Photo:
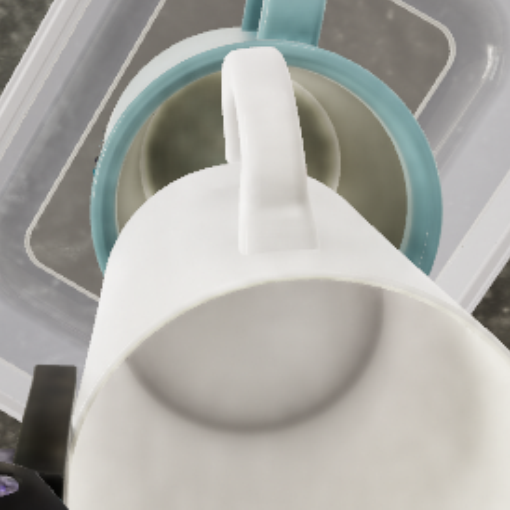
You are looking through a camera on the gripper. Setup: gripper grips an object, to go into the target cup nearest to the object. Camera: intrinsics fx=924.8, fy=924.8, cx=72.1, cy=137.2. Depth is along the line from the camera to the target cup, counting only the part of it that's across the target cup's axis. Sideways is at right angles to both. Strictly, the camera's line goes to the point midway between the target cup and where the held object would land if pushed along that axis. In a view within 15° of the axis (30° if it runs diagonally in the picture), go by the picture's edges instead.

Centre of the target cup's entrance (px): (263, 215)
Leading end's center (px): (243, 299)
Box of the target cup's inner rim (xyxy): [104, 56, 429, 368]
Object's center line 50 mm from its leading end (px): (275, 401)
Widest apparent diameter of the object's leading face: 284 px
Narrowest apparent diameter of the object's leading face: 264 px
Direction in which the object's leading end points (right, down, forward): [0.07, -0.20, 0.98]

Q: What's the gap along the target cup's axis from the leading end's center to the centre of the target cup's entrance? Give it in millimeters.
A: Can't tell exactly when looking along the axis: about 0 to 12 mm. A look from the side would settle it.
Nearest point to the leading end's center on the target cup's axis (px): (265, 220)
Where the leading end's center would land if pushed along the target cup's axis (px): (241, 292)
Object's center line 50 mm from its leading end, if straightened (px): (265, 383)

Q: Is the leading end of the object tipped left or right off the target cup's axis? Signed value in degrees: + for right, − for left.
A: -1

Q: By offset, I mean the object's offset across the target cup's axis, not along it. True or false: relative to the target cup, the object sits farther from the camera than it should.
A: True

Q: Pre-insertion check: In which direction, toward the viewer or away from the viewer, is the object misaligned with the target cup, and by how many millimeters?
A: Away from the viewer, 16.0 mm

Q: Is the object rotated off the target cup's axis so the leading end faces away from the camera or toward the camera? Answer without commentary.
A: Toward

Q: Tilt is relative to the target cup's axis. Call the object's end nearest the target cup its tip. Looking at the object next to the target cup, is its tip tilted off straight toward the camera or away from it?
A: Its tip is tilted off toward the camera.

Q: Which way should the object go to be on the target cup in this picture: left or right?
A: right

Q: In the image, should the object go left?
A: No
